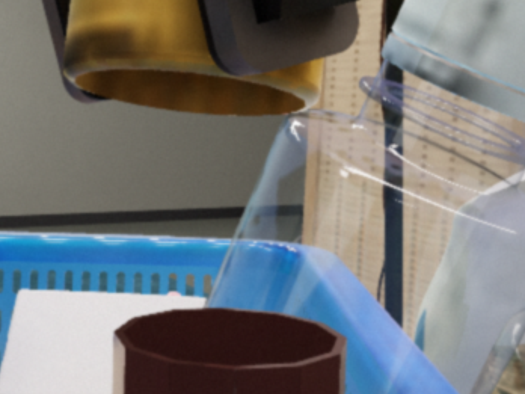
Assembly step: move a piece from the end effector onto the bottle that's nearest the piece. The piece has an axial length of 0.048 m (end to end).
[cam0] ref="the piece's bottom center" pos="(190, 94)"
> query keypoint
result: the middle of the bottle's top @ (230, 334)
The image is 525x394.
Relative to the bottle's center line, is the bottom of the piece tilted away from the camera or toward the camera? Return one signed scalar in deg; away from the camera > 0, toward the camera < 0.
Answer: -10
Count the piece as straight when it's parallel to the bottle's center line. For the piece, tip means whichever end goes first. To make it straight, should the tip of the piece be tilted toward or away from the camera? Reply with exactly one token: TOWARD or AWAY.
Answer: AWAY
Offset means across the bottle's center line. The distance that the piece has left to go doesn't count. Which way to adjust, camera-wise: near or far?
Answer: Near.
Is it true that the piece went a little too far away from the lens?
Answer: Yes
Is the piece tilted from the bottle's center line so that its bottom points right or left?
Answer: Left
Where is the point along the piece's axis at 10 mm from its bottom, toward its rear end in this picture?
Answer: (196, 33)
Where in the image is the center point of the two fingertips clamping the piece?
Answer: (192, 43)
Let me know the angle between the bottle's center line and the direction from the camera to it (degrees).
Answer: 75 degrees
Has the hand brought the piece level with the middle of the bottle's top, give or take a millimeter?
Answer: No
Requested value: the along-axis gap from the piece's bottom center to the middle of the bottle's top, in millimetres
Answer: 36.0 mm
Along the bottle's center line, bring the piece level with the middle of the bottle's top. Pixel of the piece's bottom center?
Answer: (184, 317)
